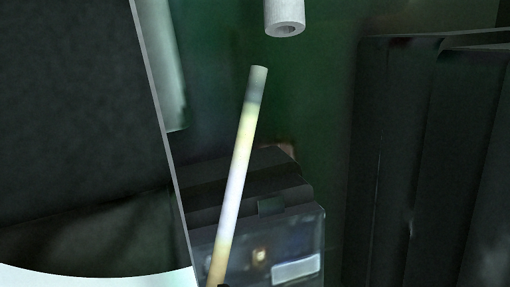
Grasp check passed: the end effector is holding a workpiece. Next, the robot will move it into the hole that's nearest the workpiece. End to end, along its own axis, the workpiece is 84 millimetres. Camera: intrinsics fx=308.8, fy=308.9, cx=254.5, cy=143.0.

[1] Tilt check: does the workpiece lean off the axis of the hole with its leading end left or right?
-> Right

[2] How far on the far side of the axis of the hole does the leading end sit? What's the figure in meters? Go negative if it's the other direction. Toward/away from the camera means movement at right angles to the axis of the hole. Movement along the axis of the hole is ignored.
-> 0.0029

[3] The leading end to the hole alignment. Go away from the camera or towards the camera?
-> Towards

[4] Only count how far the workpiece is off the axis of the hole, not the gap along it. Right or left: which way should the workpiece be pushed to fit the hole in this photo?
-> It should be pushed to the right.

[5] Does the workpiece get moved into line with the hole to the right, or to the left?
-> right

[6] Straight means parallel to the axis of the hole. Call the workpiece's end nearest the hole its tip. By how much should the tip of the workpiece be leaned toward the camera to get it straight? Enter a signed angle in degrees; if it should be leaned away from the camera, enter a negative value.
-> -2°

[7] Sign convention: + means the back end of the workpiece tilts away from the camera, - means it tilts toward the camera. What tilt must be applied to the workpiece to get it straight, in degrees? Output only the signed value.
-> -2

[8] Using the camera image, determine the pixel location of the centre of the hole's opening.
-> [284, 29]

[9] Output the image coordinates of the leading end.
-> [259, 67]

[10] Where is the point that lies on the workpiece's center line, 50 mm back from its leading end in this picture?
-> [223, 243]

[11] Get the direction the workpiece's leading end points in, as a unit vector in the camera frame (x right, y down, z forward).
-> [0.20, -0.98, -0.03]

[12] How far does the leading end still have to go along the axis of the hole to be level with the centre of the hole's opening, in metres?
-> 0.0088 m

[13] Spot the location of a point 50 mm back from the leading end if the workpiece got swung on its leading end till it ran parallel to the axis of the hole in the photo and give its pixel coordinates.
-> [268, 250]

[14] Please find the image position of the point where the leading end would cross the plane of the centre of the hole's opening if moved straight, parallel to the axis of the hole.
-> [257, 35]
